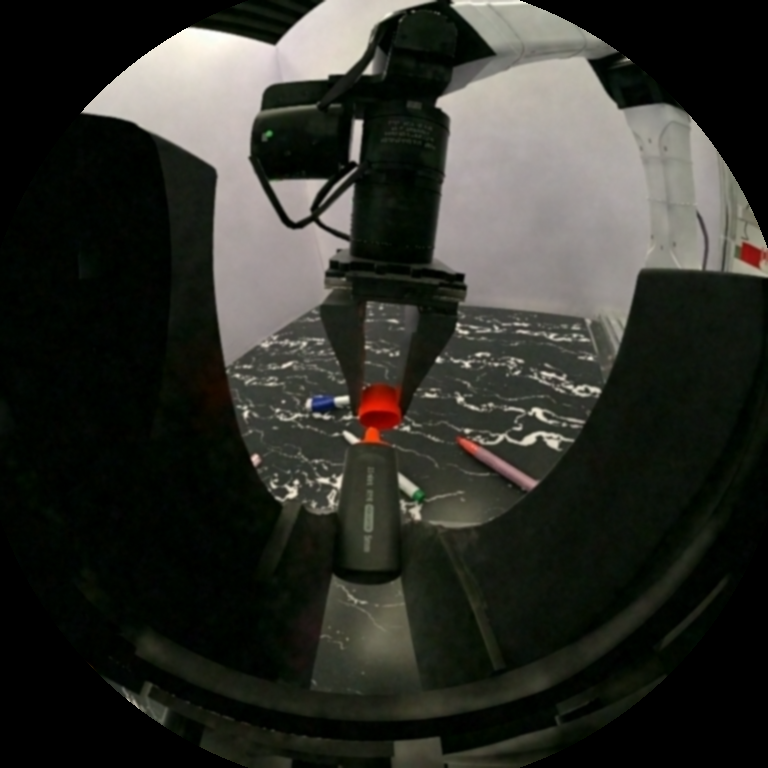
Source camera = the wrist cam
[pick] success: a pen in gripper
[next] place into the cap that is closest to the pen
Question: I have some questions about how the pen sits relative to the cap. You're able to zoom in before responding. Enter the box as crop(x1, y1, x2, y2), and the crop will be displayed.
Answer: crop(310, 380, 410, 480)
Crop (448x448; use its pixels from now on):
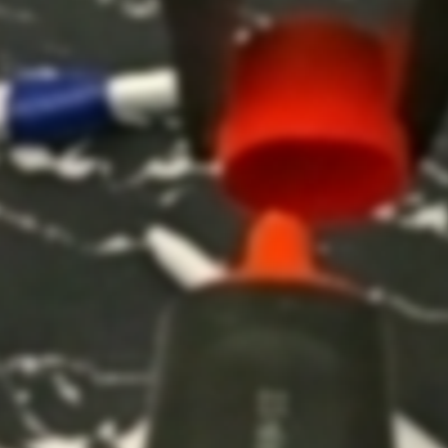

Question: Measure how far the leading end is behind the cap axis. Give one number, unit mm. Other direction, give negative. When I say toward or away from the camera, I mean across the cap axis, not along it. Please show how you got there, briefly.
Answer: Leading end at (280, 216), cap at (312, 180)
Gap along the axis ≈ 6.0 mm
Pushed straight in, it lands at (281, 188)
Its miss has a component of 8.7 px away from the viewer
Scale that way ≈ 5.41 px/mm
Offset = 8.7 / 5.41 = 1.6 mm
So: 1.6

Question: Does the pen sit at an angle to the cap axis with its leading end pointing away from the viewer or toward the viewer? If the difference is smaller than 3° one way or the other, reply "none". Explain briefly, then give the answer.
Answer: If it were straight, the pen would be seen about 41° from end-on
It's seen about 31° from end-on
Its tail end leans 41 - 31 = 10° toward the viewer, so its leading end points away from the viewer
So: away

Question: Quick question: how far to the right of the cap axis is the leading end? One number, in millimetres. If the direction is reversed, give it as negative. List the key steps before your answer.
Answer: Leading end at (280, 216), cap at (312, 180)
Gap along the axis ≈ 6.0 mm
Pushed straight in, it lands at (281, 188)
Its miss has a component of 30.5 px to the left
Scale that way ≈ 7.05 px/mm
Offset = 30.5 / 7.05 = 4.3 mm
So: -4.3

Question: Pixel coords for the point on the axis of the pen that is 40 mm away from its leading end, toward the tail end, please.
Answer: (272, 400)

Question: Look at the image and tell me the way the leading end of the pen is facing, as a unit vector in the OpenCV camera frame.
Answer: [-0.01, -0.38, 0.93]

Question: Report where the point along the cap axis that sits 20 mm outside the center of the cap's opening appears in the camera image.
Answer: (311, 278)

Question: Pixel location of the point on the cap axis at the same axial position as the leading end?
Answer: (312, 208)

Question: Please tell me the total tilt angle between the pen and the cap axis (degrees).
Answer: 10°

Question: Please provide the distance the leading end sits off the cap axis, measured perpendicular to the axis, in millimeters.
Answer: 4.6 mm
